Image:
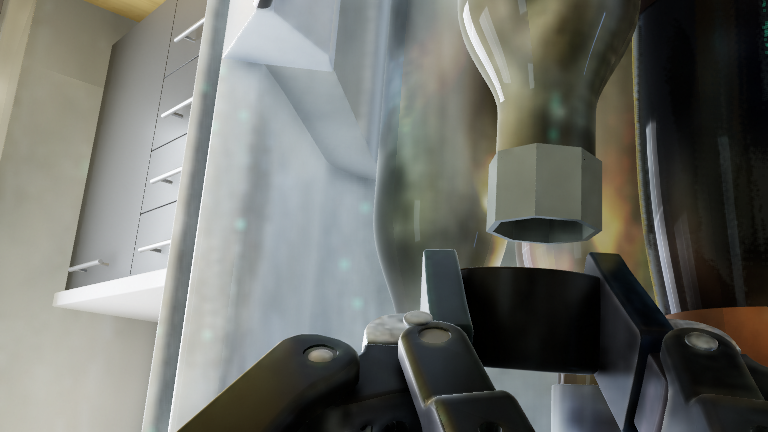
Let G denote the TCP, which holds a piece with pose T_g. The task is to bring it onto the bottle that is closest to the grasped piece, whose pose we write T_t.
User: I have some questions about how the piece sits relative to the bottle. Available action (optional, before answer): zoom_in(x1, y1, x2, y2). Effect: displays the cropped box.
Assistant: zoom_in(420, 90, 700, 370)
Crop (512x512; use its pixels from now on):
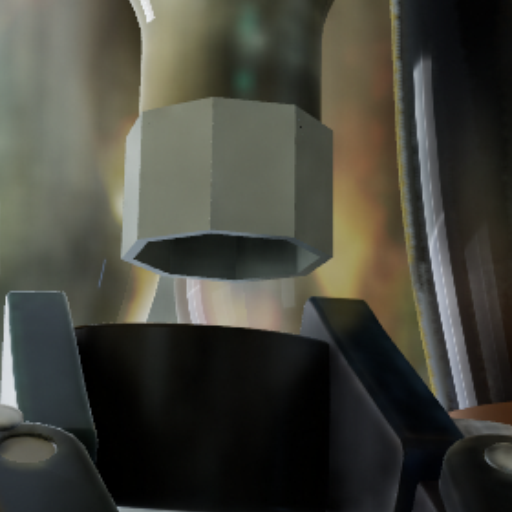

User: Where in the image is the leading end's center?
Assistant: [196, 337]

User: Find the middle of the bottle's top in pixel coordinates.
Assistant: [223, 259]

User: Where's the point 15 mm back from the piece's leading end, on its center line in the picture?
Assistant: [191, 467]

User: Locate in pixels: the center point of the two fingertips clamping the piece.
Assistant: [174, 371]

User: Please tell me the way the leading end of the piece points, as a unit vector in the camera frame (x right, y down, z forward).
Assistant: [0.07, -0.98, 0.16]

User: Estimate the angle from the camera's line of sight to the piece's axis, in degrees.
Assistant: 85 degrees

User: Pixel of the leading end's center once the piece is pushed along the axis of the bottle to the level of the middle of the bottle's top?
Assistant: [197, 243]

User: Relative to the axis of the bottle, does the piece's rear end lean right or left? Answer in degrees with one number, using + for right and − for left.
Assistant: -1

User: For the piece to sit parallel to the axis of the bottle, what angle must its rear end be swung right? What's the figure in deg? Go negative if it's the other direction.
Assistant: 1

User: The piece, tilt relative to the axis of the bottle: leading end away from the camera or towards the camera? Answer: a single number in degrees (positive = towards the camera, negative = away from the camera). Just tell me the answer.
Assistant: 5

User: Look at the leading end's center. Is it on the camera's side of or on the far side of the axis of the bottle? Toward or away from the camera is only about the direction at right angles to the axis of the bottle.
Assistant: camera's side

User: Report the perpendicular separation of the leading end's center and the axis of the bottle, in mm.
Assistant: 8.2 mm
